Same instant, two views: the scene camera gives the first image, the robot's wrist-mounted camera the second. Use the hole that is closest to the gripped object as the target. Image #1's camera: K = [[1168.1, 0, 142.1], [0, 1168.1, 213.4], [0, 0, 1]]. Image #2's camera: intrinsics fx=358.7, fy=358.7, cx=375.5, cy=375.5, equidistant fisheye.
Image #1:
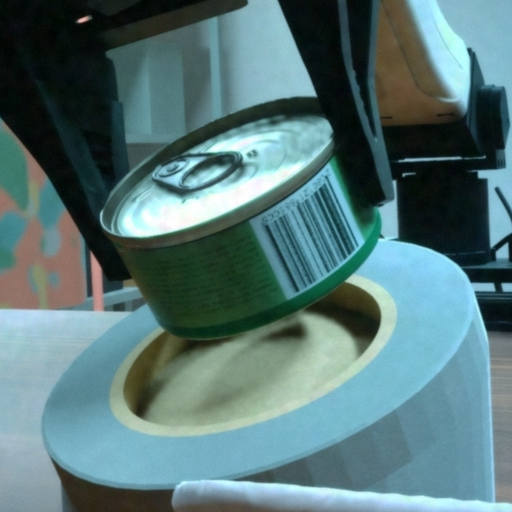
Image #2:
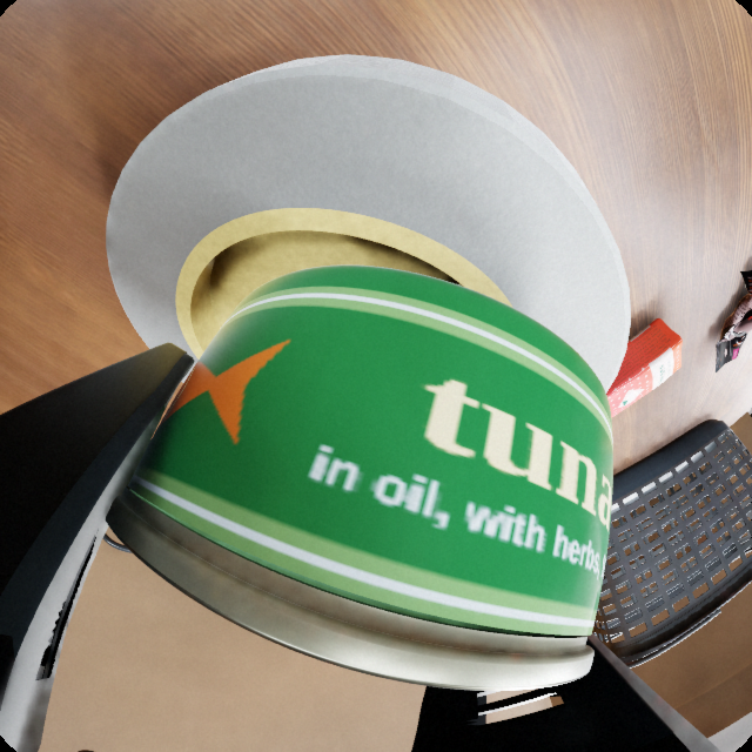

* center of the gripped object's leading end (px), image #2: (403, 417)
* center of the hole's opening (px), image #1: (248, 346)
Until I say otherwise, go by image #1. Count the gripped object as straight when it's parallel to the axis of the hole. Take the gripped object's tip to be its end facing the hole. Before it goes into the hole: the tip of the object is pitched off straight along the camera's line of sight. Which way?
Away from the lens
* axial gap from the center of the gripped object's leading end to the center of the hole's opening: 14.7 mm
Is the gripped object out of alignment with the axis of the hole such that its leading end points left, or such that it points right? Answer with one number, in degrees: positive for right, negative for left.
+6
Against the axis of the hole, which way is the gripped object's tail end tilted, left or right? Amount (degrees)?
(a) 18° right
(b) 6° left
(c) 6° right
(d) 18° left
b
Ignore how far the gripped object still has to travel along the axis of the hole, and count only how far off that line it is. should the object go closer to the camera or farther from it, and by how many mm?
closer to the camera, 15.4 mm
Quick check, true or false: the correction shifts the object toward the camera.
True
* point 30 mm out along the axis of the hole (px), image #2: (300, 489)
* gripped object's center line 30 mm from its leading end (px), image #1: (224, 181)
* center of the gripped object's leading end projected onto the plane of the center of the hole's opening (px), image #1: (282, 309)
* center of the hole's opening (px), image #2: (337, 369)
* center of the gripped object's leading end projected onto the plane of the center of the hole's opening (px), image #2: (414, 356)
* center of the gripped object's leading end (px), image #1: (266, 266)
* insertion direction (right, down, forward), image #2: [0.20, -0.81, 0.55]
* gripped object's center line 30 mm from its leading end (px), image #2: (351, 575)
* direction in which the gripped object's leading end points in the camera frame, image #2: [0.30, -0.79, 0.53]
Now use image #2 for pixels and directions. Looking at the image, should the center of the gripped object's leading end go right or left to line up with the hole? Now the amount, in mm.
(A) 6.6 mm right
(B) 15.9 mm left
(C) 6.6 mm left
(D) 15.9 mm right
B
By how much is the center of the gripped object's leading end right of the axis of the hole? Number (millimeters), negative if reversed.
+15.9
